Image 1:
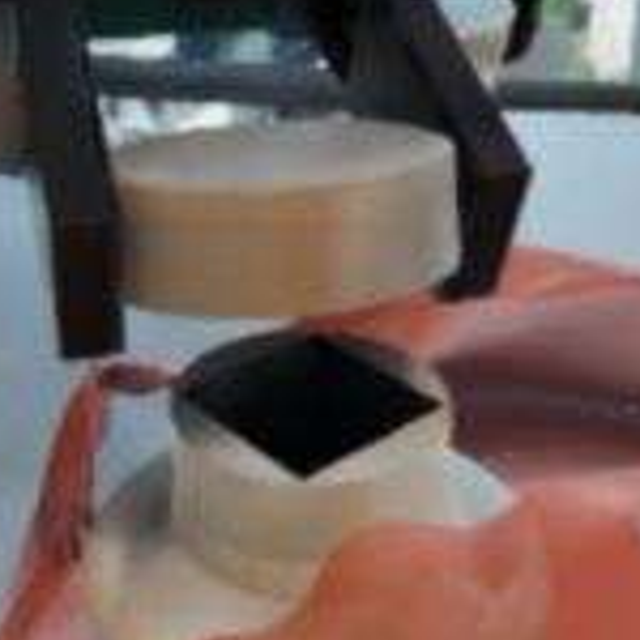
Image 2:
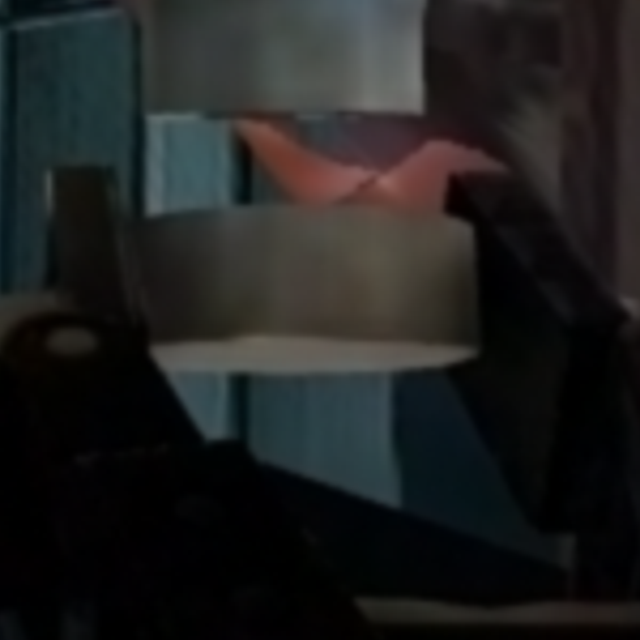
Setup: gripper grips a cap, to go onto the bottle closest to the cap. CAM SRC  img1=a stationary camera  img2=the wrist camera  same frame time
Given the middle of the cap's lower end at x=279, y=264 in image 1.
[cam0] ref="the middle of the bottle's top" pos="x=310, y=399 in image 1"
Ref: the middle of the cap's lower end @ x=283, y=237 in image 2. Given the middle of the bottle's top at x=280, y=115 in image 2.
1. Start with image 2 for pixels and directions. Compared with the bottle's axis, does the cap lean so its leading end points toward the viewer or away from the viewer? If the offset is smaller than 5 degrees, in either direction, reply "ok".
away
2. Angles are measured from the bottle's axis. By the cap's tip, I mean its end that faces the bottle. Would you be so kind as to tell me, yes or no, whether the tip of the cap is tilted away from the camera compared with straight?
Yes
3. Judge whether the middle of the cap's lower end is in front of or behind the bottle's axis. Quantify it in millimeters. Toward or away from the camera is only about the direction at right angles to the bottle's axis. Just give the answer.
7.1 mm in front
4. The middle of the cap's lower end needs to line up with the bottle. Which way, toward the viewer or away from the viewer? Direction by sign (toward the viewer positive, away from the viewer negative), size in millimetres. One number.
-7.1
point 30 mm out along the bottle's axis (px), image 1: x=311, y=142
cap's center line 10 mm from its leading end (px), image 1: x=272, y=173
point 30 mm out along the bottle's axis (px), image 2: x=282, y=384
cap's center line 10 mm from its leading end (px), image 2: x=286, y=331
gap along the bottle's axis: 13.3 mm
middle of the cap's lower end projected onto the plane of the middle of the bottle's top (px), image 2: x=282, y=114
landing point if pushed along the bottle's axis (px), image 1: x=281, y=369
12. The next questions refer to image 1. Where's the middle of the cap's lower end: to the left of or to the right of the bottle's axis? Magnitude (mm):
3.1 mm left
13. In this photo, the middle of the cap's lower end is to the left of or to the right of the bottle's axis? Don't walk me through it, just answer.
left
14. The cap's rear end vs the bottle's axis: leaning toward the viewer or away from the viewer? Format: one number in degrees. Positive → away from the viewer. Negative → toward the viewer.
12
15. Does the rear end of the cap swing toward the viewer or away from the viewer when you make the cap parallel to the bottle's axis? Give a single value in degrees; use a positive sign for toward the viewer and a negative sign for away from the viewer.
12
